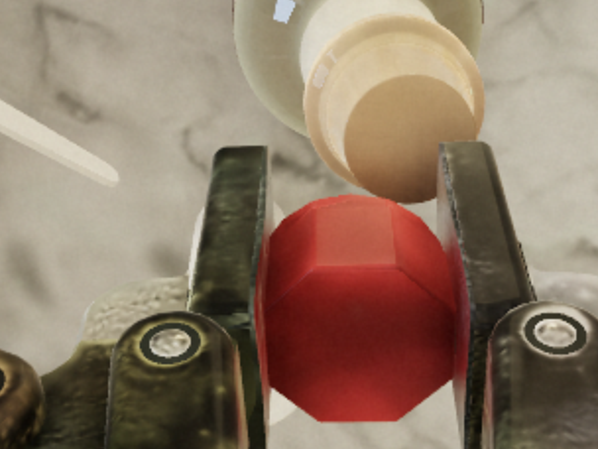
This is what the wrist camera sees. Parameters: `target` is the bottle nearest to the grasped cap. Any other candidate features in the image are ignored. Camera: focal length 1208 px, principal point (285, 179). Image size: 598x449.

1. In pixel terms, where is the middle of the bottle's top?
(410, 140)
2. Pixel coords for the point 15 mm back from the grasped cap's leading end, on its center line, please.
(356, 349)
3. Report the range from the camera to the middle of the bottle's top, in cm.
15.9 cm
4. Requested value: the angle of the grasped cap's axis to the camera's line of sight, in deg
35 deg
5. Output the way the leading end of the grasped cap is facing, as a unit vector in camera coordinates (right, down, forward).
[0.01, -0.51, 0.86]
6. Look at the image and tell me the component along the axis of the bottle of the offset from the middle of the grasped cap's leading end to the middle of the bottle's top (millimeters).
10 mm
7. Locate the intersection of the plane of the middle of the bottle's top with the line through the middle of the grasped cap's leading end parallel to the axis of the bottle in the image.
(346, 247)
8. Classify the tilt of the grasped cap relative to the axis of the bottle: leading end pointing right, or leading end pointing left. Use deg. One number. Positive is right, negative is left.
6
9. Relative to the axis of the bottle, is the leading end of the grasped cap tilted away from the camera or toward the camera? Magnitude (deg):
Toward, 12 deg
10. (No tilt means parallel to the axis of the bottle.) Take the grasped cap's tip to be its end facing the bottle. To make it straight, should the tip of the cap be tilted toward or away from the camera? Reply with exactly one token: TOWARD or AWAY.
AWAY
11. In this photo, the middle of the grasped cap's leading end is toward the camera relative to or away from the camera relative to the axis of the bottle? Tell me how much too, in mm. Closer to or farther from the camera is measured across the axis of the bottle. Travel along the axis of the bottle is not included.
Away, 11 mm
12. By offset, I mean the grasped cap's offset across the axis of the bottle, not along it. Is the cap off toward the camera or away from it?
away
